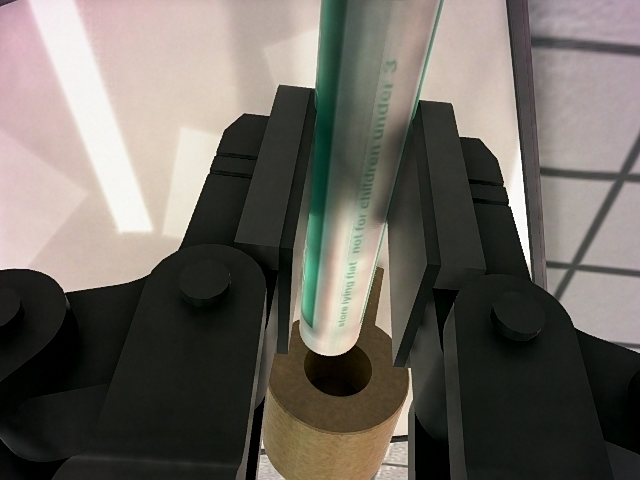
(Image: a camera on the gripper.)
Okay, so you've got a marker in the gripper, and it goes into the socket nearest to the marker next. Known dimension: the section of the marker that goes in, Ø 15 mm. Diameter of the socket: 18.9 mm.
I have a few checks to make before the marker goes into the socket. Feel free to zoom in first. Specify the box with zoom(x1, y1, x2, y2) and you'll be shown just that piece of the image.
zoom(200, 140, 540, 480)
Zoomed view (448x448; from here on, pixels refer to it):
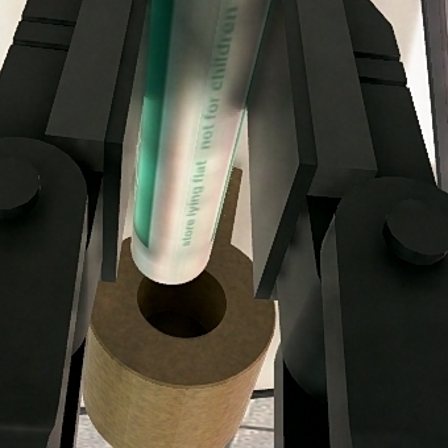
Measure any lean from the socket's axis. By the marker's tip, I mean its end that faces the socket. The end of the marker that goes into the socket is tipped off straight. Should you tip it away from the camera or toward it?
toward
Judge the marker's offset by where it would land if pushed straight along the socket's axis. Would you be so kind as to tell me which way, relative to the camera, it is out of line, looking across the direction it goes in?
Toward the camera
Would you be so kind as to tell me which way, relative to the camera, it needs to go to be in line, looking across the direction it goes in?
Away from the camera
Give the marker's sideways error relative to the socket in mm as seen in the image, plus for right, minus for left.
-4 mm
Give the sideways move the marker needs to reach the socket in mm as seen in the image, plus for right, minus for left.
+4 mm
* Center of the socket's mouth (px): [181, 298]
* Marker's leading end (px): [170, 251]
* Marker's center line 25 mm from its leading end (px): [182, 175]
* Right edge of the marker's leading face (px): [208, 258]
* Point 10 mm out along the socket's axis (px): [187, 268]
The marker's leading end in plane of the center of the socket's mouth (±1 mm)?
No
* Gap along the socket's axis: 1.7 cm
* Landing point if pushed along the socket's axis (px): [160, 304]
